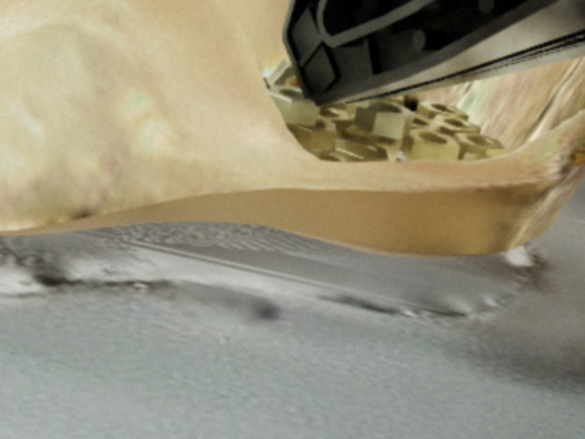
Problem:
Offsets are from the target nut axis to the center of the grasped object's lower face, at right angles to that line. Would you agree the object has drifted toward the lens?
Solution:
No
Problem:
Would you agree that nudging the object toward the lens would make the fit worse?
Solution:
No
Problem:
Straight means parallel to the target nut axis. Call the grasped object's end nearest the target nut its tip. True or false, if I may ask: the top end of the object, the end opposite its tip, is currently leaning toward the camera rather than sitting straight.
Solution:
True
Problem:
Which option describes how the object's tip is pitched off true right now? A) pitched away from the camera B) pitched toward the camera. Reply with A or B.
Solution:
A
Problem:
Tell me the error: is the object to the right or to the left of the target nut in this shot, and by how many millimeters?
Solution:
To the left, 4 millimeters
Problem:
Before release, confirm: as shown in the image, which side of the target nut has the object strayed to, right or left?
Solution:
Left
